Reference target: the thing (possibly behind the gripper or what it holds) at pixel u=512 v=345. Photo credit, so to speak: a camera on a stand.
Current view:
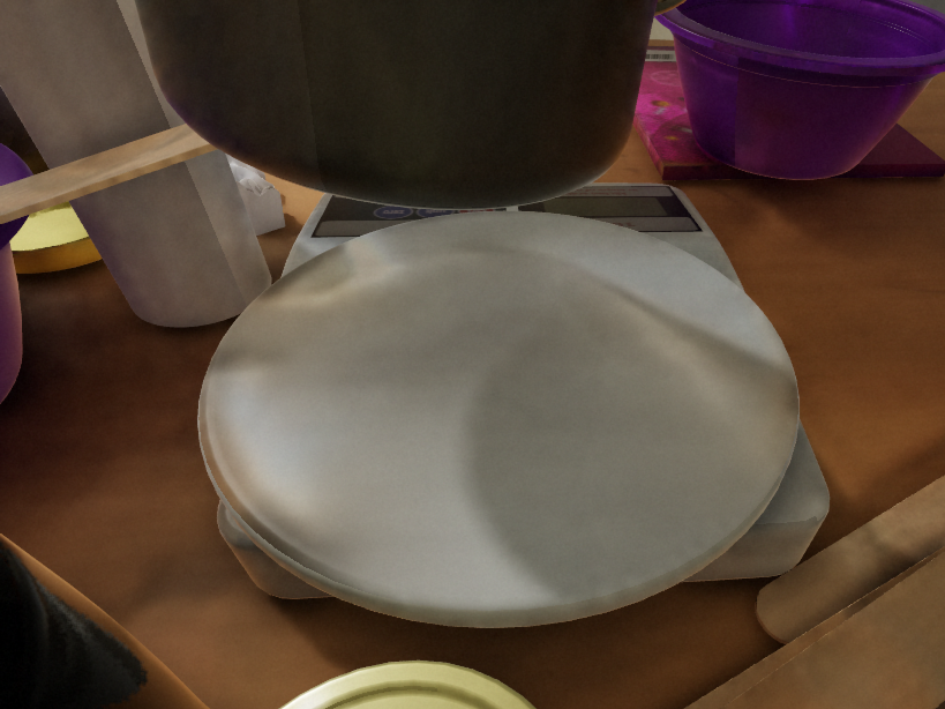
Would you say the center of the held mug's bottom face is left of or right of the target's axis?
Left
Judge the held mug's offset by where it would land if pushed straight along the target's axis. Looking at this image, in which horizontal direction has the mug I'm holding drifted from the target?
To the left.
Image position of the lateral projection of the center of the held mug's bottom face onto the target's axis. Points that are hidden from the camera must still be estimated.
(502, 136)
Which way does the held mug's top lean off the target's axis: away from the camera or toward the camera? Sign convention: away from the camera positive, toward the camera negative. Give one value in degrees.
-1
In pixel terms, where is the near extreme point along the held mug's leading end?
(414, 214)
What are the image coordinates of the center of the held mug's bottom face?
(416, 112)
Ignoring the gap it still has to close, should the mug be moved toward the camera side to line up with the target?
Yes
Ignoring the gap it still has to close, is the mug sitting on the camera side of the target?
No
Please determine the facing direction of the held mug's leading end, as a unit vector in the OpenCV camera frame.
[-0.19, 0.66, 0.72]
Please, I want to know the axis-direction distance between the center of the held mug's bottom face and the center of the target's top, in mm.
54.5 mm
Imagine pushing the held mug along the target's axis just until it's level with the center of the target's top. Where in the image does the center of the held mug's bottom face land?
(445, 319)
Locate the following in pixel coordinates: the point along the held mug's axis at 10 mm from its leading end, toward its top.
(415, 60)
